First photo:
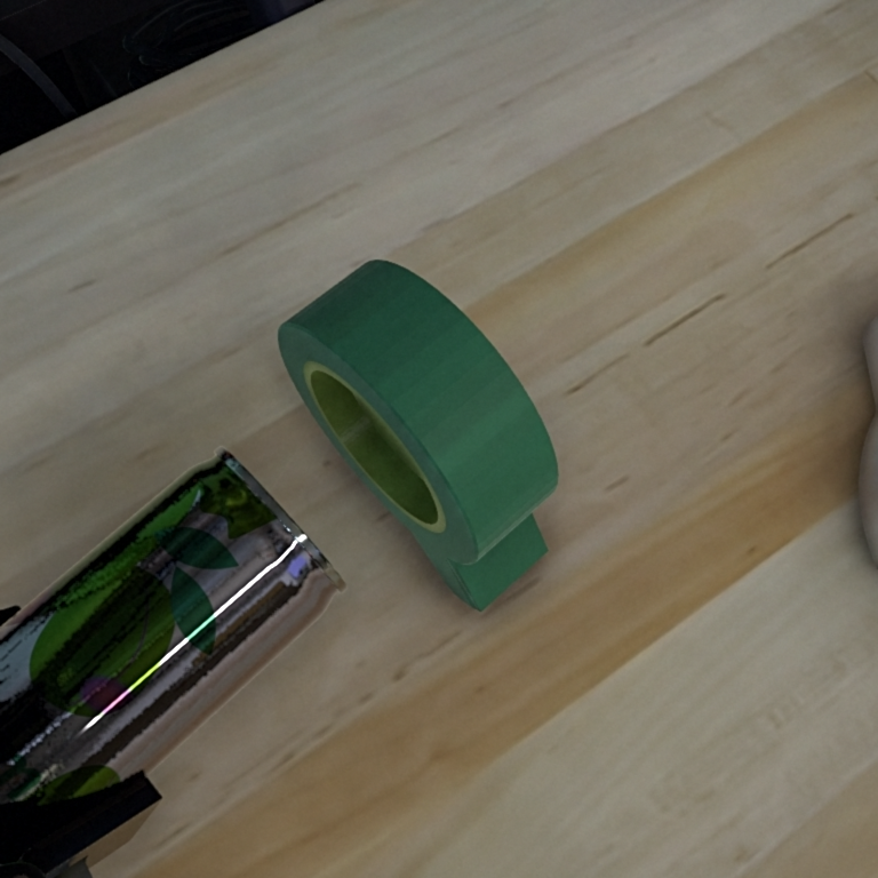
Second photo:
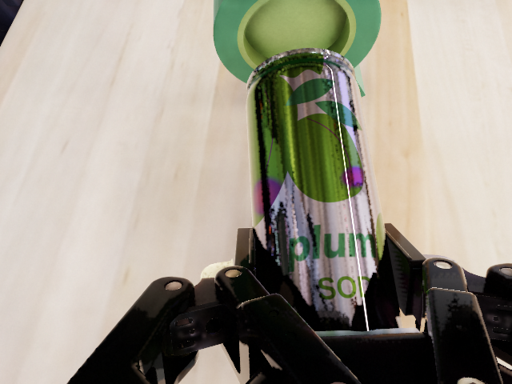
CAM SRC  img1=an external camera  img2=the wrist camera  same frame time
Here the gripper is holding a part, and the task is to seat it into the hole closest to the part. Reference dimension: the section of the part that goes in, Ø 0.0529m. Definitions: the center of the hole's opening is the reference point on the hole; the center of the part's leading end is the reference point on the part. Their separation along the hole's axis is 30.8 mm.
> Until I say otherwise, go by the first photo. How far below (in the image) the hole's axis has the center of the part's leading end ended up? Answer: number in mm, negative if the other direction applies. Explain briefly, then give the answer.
Leading end at [284, 516], hole at [372, 449]
Gap along the axis ≈ 30.8 mm
Pushed straight in, it lands at [371, 447]
Its miss has a component of 2.6 px up in the image
Scale that way ≈ 3.58 px/mm
Offset = 2.6 / 3.58 = 0.7 mm
Final answer: -0.7

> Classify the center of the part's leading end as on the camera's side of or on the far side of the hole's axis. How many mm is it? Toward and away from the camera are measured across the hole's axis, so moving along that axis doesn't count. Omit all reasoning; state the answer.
0.0 mm

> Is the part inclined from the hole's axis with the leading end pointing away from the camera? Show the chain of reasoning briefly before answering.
If it were straight, the part would be seen about 84° from end-on
It's seen about 88° from end-on
Its tail end leans 88 - 84 = 4° away from the camera, so its leading end points towards the camera
Final answer: No

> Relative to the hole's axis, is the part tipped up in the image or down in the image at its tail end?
Down

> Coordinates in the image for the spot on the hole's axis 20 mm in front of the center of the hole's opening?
[317, 493]

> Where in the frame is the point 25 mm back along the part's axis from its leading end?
[213, 579]

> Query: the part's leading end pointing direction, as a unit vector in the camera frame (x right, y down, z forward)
[0.73, -0.65, 0.21]

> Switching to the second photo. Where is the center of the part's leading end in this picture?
[300, 85]

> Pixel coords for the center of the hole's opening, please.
[296, 38]

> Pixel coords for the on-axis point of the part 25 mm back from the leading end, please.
[305, 130]

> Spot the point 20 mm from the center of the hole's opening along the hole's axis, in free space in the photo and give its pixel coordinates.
[299, 68]

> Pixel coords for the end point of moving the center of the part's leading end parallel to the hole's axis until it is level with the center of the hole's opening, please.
[294, 38]
